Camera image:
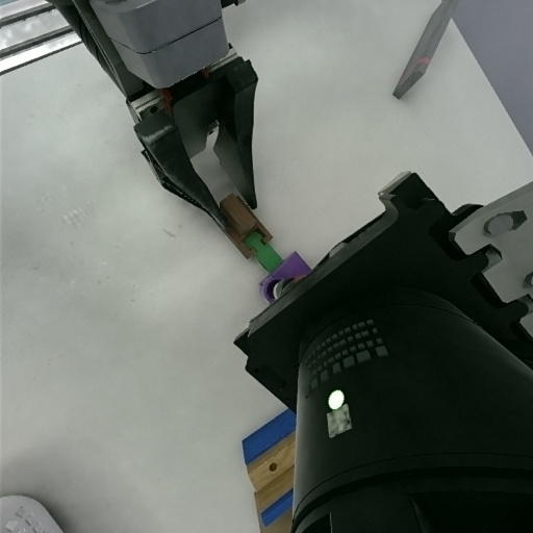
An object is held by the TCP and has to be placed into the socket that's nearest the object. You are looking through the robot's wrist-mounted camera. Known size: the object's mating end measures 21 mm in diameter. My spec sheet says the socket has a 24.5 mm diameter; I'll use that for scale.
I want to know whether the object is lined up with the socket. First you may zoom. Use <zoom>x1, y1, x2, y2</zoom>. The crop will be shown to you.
<zoom>230, 230, 340, 340</zoom>
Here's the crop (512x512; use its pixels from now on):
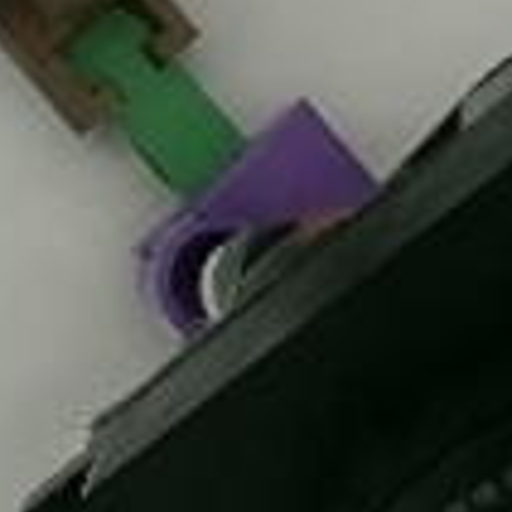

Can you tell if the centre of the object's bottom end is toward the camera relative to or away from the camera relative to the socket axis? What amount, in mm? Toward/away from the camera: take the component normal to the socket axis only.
Toward, 2.5 mm

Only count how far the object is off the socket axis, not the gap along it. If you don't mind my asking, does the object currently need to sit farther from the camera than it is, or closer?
farther

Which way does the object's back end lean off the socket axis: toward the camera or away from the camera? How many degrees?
Can't tell exactly from this view: somewhere between 26° toward and 24° away. A closer look or another angle would help.

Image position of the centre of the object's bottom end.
(242, 287)

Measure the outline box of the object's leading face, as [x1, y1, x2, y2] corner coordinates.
[200, 241, 284, 333]

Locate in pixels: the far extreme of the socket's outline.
(273, 289)

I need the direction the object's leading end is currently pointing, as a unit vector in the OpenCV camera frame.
[-0.30, 0.11, 0.95]

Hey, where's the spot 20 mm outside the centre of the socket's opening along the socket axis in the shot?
(246, 284)

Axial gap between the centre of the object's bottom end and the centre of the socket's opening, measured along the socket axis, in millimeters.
Hard to tell at this size: about 8 to 34 mm. A closer look would help.

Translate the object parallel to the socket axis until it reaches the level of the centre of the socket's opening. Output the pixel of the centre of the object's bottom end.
(212, 281)
